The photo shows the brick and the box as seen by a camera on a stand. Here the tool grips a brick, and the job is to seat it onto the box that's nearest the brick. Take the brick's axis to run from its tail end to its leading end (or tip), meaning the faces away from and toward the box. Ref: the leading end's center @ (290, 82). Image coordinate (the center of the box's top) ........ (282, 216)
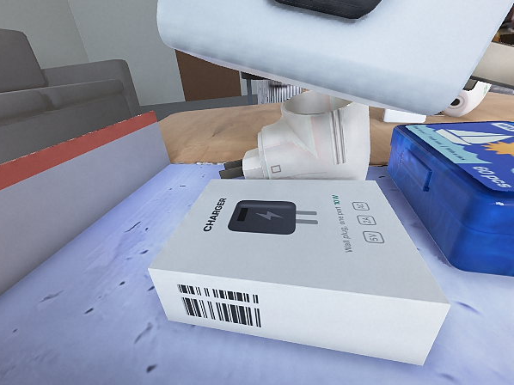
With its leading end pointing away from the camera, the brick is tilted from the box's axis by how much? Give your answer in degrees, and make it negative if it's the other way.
-7

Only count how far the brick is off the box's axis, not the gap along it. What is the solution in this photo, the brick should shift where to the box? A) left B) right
A

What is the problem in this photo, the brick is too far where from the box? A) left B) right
B

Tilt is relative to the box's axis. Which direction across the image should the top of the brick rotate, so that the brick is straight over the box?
Left

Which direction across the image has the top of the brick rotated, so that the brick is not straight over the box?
Right

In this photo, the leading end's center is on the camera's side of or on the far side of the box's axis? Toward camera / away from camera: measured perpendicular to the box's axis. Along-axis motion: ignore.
camera's side

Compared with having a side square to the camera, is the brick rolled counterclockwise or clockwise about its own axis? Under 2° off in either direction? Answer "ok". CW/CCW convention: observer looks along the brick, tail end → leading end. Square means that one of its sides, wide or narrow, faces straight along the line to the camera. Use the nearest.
ok
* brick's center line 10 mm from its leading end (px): (305, 34)
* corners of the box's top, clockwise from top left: (210, 178), (376, 179), (454, 306), (145, 269)
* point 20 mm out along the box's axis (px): (280, 163)
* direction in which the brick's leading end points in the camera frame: [-0.24, 0.89, 0.39]
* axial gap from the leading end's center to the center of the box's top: 43.7 mm
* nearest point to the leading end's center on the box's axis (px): (278, 81)
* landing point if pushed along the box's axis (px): (291, 229)
